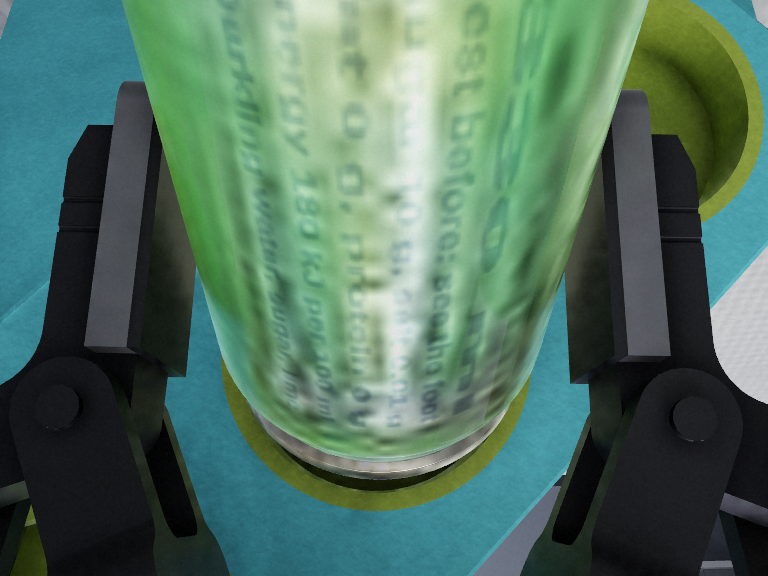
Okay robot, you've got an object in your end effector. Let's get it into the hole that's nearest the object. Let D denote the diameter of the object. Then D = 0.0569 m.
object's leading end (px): [379, 349]
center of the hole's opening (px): [377, 349]
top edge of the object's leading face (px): [379, 245]
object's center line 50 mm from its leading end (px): [382, 149]
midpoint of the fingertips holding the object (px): [382, 133]
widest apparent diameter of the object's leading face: 279 px
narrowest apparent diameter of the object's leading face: 234 px
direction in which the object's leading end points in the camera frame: [-0.01, 0.62, 0.78]

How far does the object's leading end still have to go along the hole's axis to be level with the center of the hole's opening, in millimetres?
Unclear from nearly end-on: probably 11 to 28 mm. A look from the side would settle it.
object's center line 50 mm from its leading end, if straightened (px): [385, 287]
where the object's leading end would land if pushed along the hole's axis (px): [378, 360]

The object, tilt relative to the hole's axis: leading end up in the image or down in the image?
down

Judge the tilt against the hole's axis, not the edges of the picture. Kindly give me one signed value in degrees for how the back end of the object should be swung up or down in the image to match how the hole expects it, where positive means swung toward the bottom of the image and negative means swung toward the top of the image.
+25°

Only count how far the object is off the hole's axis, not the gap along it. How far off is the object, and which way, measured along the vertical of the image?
2.4 mm toward the bottom

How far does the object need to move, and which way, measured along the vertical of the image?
2.4 mm toward the top

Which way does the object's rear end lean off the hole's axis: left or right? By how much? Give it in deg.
0 degrees
